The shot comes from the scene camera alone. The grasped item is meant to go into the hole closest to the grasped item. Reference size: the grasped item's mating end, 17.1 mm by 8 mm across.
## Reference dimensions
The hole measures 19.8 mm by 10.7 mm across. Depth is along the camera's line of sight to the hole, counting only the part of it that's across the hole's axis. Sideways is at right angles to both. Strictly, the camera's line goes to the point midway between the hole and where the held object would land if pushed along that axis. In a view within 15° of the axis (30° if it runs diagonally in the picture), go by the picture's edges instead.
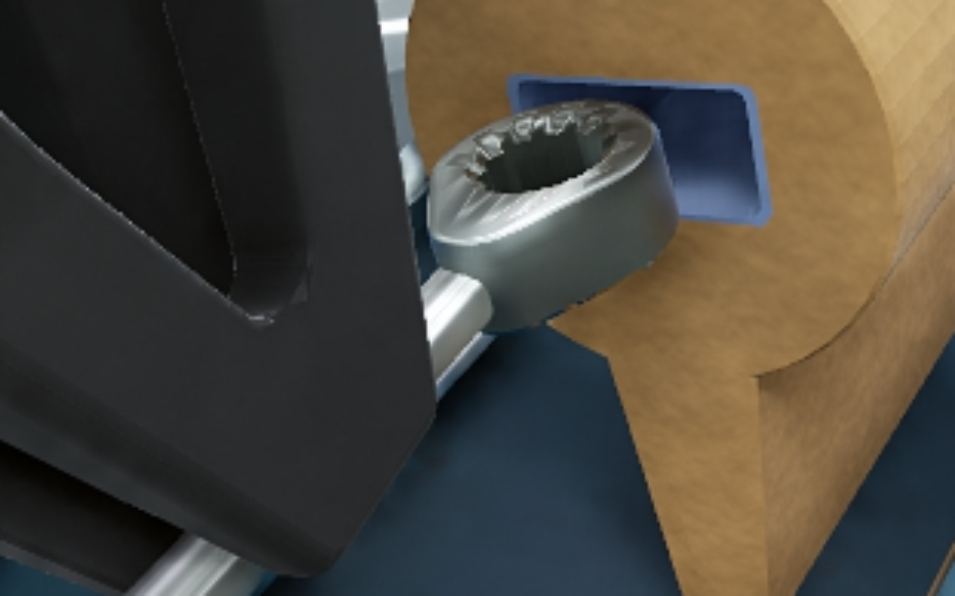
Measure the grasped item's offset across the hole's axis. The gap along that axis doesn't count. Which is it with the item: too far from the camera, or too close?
Too far from the camera, 0.7 mm.

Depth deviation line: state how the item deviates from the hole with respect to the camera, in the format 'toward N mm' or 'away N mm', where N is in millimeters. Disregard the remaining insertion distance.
away 0.7 mm

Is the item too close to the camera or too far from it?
Too far

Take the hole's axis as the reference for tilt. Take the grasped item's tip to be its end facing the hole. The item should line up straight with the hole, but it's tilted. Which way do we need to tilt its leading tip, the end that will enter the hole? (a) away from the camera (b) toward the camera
a

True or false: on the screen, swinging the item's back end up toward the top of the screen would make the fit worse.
False

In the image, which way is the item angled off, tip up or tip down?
Tip up

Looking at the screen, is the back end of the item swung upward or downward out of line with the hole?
downward

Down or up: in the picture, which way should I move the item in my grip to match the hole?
down

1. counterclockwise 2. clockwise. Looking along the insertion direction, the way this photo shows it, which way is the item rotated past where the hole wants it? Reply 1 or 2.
1

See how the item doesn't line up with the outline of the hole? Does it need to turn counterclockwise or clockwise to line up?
clockwise

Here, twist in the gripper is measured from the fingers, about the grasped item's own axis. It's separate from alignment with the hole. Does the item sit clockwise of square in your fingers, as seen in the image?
Yes

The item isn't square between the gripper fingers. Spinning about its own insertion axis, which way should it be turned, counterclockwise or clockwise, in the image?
counterclockwise
